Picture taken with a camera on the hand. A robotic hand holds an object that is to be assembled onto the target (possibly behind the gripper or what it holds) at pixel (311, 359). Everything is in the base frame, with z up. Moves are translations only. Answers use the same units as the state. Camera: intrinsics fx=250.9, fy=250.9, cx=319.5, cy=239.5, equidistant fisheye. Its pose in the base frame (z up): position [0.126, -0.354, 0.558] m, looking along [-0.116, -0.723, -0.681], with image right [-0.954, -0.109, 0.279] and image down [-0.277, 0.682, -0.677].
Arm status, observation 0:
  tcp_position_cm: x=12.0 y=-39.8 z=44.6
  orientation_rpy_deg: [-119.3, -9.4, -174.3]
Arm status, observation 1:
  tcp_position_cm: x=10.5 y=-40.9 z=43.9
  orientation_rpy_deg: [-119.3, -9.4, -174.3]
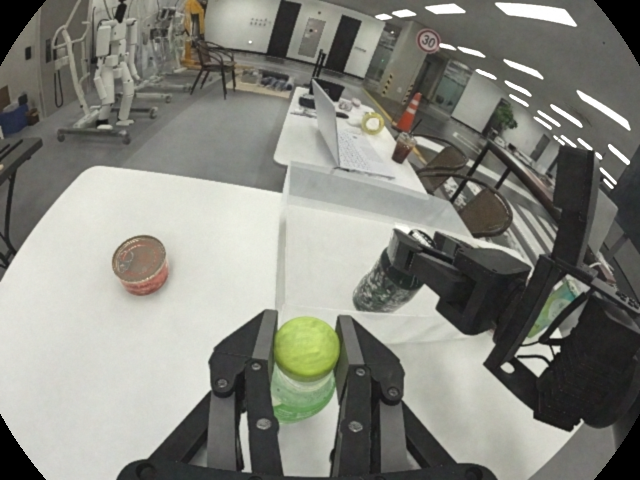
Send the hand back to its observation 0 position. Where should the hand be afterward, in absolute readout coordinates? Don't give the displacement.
x=12.0 y=-39.8 z=44.6
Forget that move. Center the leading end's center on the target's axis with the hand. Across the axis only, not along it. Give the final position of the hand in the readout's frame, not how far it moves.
x=9.9 y=-41.1 z=43.9
